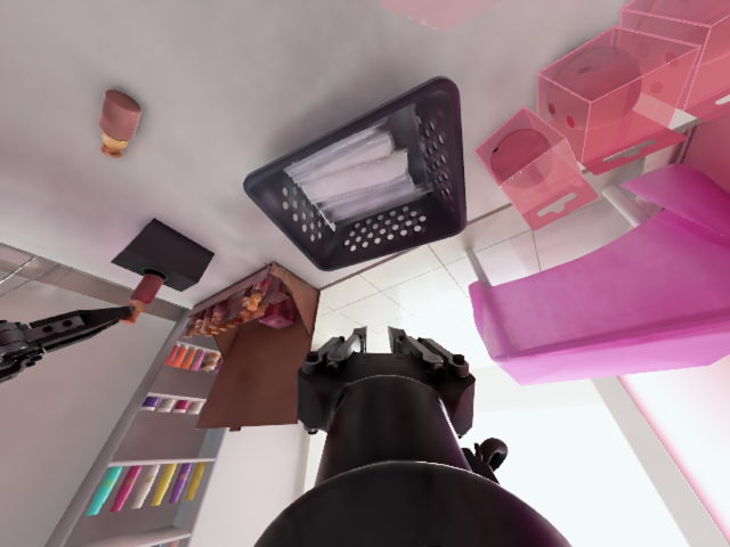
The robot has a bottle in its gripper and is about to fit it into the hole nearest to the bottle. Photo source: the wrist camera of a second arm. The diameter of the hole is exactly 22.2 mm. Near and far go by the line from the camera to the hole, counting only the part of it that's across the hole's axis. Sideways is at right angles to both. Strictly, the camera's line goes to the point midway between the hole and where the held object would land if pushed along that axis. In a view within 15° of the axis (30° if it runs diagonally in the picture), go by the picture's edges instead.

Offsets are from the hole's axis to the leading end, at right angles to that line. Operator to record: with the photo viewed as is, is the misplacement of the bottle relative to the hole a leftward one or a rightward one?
Rightward
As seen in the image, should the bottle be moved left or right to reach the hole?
Left
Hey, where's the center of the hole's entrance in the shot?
(154,274)
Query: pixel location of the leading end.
(154,277)
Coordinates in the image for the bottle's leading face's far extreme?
(152,280)
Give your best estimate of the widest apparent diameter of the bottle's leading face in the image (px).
20 px
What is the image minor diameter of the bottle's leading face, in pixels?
7 px
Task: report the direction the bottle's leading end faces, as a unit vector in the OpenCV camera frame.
[-0.04, -0.81, 0.59]
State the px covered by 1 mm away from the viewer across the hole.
0.4
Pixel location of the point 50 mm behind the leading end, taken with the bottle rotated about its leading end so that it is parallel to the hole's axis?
(127,315)
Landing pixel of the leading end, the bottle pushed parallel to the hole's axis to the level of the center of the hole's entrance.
(156,275)
